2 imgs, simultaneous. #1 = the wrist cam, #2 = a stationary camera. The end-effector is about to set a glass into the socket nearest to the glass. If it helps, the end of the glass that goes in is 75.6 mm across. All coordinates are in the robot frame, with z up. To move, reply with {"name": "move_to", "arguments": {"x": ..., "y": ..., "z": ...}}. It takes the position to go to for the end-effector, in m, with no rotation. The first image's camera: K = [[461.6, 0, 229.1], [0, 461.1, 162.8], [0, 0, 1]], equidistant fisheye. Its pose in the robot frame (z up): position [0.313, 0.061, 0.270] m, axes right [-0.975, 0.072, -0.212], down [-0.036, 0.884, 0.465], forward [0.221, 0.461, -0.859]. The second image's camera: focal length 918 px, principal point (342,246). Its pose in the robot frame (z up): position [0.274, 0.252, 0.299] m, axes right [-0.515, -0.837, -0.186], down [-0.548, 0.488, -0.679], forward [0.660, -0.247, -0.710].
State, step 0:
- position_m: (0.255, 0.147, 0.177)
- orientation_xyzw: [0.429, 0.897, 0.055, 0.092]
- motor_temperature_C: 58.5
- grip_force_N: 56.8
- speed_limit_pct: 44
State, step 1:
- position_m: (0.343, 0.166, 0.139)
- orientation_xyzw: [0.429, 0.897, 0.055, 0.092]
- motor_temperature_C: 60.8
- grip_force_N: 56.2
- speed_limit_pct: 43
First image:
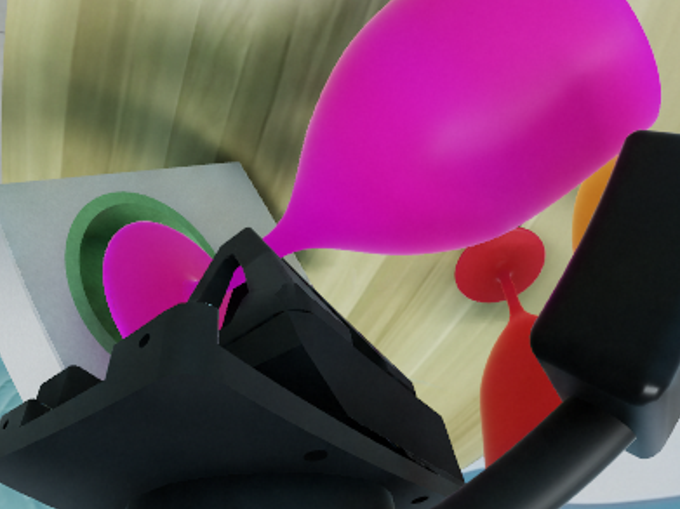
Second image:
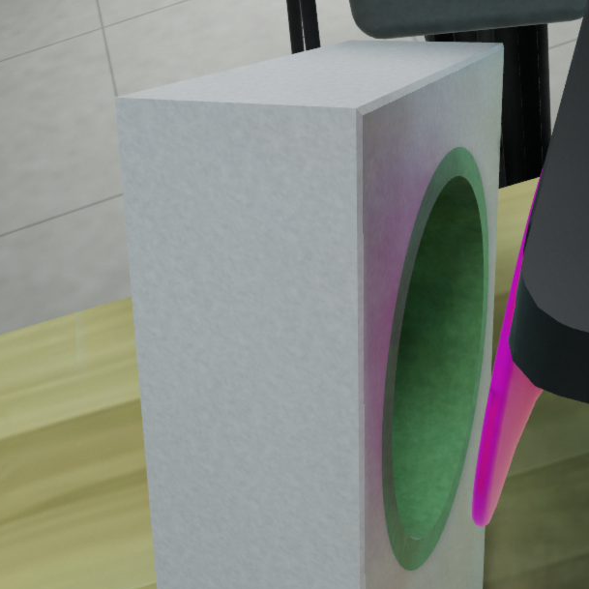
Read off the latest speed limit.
43%

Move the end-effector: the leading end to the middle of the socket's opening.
{"name": "move_to", "arguments": {"x": 0.360, "y": 0.173, "z": 0.119}}
